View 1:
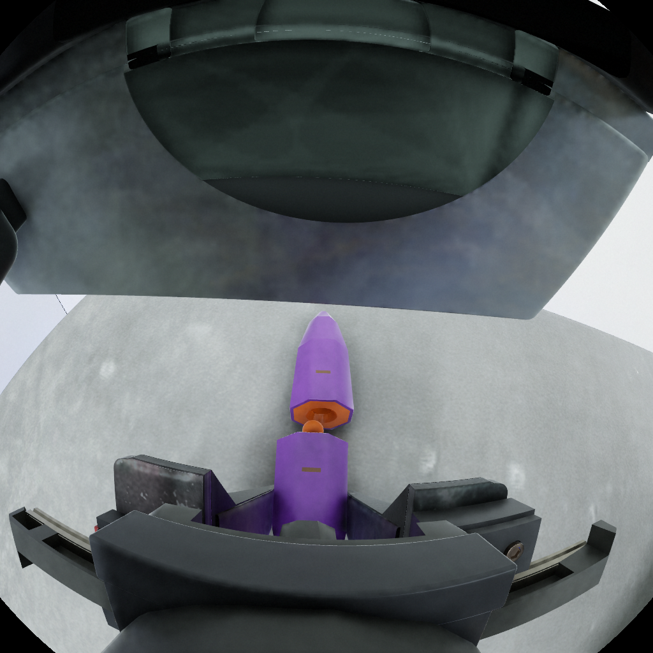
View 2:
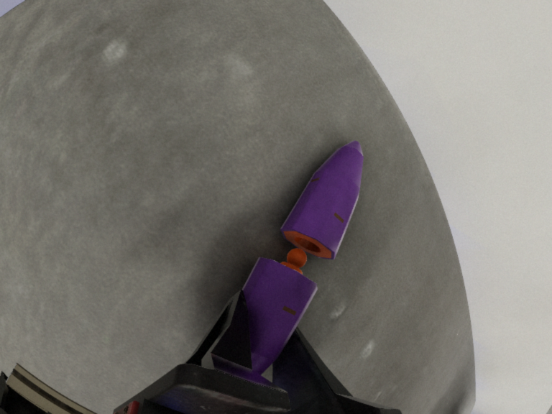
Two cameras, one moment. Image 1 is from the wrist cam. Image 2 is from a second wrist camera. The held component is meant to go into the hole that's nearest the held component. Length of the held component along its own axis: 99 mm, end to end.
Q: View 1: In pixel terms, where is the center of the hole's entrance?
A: (321, 415)
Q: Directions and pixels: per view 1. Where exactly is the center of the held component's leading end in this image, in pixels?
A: (313, 421)
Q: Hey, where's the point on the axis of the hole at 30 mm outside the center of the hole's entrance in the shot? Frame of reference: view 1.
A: (320, 467)
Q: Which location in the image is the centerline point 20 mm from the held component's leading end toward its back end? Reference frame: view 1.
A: (311, 456)
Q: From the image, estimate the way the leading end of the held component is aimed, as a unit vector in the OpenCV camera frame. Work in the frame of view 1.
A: [0.01, -0.68, 0.74]
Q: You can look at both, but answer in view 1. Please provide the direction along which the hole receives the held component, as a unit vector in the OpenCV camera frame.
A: [0.01, -0.70, 0.72]
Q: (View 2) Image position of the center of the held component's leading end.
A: (301, 249)
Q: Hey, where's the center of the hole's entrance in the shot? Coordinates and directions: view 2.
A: (307, 244)
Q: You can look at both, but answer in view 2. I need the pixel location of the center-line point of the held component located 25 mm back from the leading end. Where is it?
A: (280, 289)
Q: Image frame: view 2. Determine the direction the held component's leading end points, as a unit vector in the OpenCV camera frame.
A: [0.47, -0.81, 0.36]
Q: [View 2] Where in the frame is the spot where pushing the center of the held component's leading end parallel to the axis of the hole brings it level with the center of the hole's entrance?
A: (305, 241)
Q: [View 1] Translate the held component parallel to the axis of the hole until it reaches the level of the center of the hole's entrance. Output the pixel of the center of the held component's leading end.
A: (313, 412)
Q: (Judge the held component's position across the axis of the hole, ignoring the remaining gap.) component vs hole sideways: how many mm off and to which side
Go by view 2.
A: 2.0 mm, left
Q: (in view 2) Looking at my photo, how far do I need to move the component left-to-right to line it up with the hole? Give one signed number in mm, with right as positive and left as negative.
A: +2.0 mm
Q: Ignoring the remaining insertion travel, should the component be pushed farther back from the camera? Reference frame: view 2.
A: Yes.
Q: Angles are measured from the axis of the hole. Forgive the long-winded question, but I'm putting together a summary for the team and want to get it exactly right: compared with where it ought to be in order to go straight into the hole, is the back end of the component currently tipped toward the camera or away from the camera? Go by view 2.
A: Toward
